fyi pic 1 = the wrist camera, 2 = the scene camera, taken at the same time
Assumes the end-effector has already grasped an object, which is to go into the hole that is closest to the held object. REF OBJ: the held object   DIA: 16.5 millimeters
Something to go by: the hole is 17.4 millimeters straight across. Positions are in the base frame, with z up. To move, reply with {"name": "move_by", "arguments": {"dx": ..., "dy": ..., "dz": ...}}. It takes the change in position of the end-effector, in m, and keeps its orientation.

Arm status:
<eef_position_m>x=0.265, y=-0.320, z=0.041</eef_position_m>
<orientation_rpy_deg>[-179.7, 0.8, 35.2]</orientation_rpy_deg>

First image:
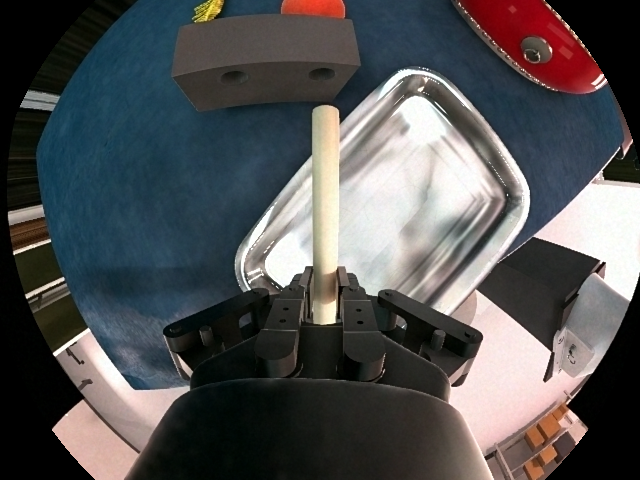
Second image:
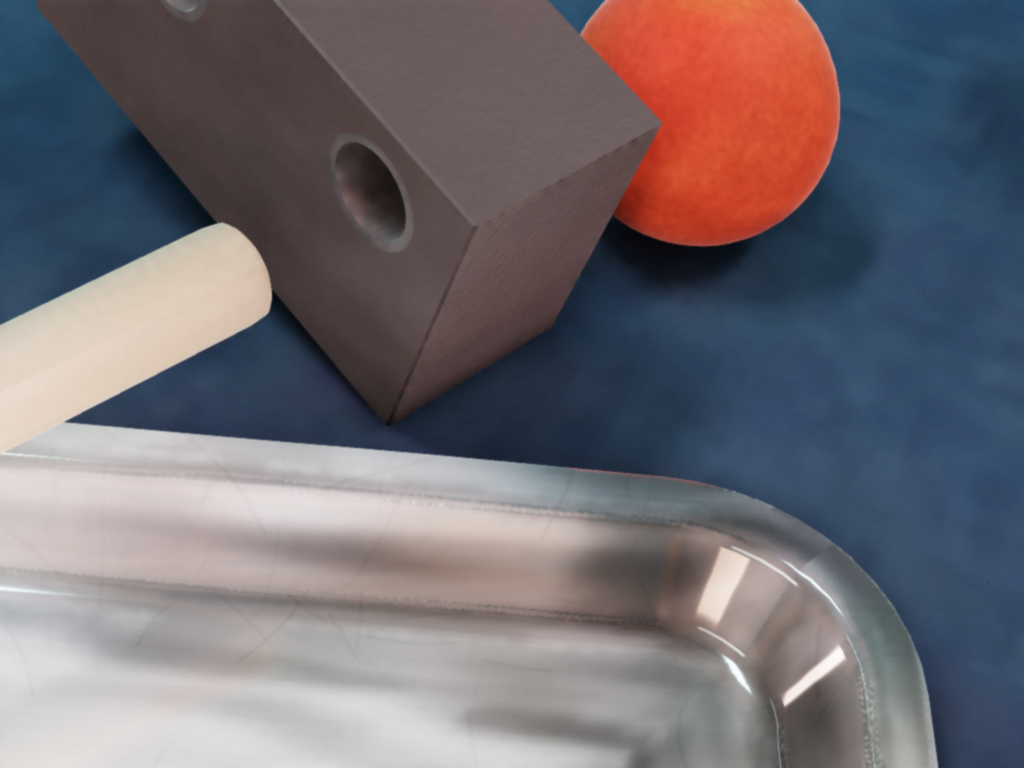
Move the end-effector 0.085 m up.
{"name": "move_by", "arguments": {"dx": 0.000, "dy": 0.000, "dz": 0.085}}
